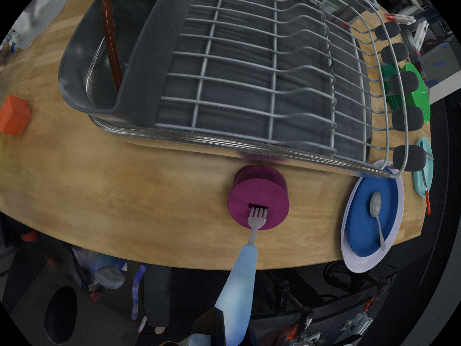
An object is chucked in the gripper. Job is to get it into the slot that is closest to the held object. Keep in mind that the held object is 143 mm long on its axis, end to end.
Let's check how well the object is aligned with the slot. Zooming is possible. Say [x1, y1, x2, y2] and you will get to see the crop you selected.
[190, 160, 290, 260]
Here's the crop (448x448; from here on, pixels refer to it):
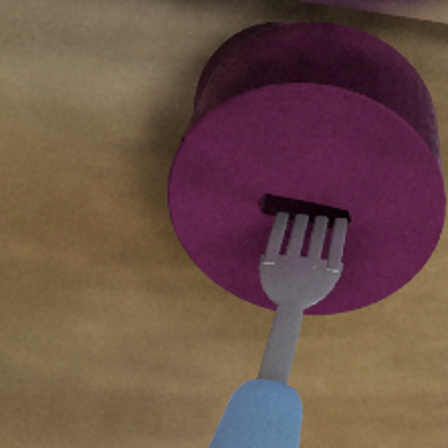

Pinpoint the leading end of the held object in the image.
(312, 216)

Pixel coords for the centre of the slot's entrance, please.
(304, 211)

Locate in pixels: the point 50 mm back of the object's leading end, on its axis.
(277, 368)

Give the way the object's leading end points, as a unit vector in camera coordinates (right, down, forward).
[0.26, -0.44, 0.86]

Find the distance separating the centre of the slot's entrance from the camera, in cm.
20.0 cm

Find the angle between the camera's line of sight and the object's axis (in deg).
38.2 degrees

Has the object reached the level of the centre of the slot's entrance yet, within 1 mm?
Yes

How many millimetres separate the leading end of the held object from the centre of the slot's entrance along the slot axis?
1 mm

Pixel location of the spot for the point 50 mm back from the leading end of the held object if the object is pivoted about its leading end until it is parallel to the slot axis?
(289, 361)

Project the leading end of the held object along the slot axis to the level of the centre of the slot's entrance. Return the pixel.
(312, 214)

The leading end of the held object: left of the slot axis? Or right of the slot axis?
Right

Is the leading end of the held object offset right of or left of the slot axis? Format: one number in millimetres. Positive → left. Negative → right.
-2

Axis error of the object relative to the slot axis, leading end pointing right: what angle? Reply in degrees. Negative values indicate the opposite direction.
2.3

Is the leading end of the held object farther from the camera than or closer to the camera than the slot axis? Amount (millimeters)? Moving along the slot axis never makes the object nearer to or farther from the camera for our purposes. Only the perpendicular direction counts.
Farther, 1 mm

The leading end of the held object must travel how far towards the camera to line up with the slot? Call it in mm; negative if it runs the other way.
1

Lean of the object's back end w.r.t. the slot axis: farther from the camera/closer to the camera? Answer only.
Farther

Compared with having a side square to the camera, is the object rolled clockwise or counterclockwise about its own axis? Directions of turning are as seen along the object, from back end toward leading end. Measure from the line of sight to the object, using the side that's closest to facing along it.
Counterclockwise
